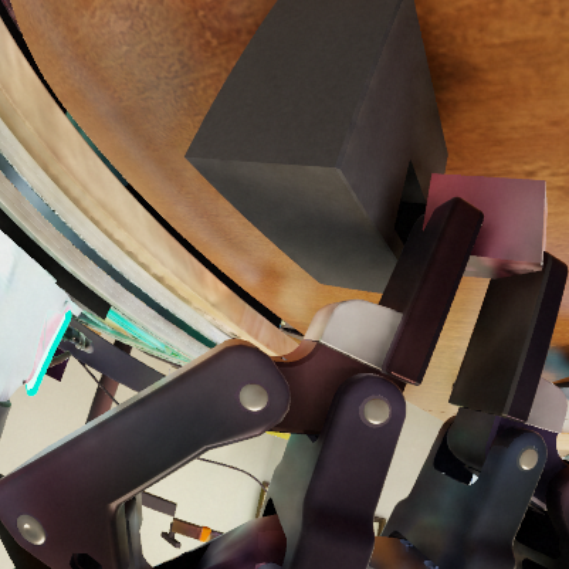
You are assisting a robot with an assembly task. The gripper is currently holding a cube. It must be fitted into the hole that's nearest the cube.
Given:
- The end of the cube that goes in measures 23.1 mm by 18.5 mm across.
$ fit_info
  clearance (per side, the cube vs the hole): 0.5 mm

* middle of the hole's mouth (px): [412, 214]
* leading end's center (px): [435, 227]
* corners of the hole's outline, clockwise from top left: [410, 158], [426, 203], [415, 264], [394, 228]
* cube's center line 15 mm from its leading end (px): [497, 231]
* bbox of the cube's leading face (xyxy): [419, 173, 448, 274]
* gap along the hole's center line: 0.0083 m
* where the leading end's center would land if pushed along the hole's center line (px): [403, 224]

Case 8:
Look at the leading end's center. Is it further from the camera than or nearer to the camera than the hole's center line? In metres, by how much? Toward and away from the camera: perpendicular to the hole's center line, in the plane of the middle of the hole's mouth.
nearer, 0.0079 m

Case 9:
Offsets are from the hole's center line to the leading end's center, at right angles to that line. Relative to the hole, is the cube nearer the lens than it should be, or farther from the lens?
Nearer

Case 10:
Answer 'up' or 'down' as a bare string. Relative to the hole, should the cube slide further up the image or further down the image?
up

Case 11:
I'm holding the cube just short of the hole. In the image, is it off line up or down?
down

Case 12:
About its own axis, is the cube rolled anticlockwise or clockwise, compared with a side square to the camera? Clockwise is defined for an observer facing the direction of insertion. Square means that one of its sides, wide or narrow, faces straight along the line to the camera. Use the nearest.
clockwise
